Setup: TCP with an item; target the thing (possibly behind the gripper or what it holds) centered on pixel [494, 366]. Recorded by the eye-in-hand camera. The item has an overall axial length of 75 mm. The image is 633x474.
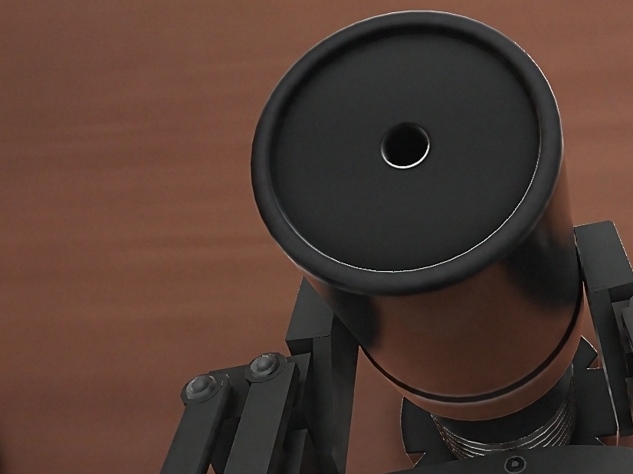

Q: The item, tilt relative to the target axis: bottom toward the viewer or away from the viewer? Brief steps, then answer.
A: Bottom at [475, 309]
50 mm back along its center line: [434, 214]
If it were straight, that would be at [432, 171]
The difference has a component of 39.7 px toward the viewer
At about 5.46 px/mm, that's 39.7 / 5.46 = 7.3 mm
Its top leans asin(7.3 / 50) = 8° that way, so its bottom points away from the viewer
=> away
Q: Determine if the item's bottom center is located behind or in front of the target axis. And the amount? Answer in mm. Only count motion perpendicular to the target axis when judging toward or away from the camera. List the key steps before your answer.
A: Bottom at [475, 309], target at [494, 366]
Gap along the axis ≈ 31.9 mm
Pushed straight on, it lands at [493, 369]
Its miss has a component of 2.9 px toward the viewer
Scale that way ≈ 4.17 px/mm
Offset = 2.9 / 4.17 = 0.7 mm
=> in front, 0.7 mm
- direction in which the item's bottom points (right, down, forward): [0.13, 0.45, 0.88]
